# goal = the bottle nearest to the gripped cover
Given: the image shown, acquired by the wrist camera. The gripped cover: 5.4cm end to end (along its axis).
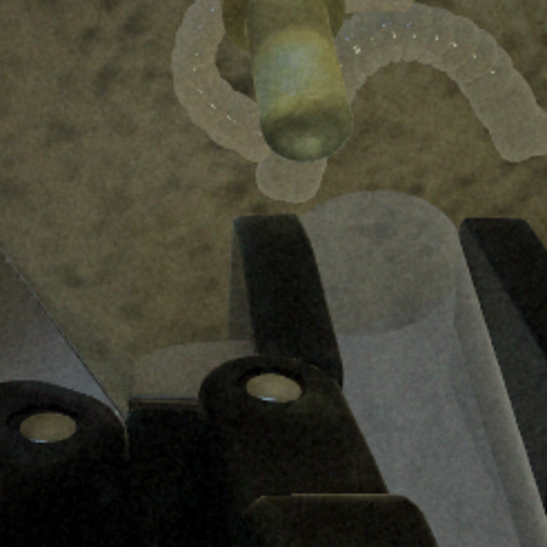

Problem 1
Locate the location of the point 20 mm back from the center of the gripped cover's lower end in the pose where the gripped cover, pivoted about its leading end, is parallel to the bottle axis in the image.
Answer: (397, 397)
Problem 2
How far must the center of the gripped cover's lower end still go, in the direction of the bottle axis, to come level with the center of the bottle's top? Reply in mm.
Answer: 31.4 mm
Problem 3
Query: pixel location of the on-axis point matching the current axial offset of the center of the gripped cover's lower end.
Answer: (339, 294)
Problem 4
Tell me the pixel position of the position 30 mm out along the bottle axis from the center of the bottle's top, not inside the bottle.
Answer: (338, 285)
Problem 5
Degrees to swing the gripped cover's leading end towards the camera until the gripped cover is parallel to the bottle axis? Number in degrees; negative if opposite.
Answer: +2
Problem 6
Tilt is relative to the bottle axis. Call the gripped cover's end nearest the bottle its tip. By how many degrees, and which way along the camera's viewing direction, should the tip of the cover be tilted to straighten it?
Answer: 2° toward the camera
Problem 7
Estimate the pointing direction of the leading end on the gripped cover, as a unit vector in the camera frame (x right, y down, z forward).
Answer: [0.01, -0.50, 0.87]
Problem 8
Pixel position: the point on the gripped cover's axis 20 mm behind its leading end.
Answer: (398, 392)
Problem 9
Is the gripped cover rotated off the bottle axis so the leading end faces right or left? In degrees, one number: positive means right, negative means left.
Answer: -1
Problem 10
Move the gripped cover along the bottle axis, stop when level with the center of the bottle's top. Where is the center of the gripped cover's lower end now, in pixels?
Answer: (331, 103)
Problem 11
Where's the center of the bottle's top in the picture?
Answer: (308, 130)
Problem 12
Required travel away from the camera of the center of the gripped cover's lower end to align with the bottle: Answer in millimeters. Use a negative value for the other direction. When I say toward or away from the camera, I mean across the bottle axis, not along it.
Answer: +3.6
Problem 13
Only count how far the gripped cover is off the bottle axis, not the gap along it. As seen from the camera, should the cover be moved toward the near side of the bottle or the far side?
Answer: far
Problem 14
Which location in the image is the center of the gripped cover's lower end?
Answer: (367, 265)
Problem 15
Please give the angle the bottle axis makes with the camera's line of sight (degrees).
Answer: 37
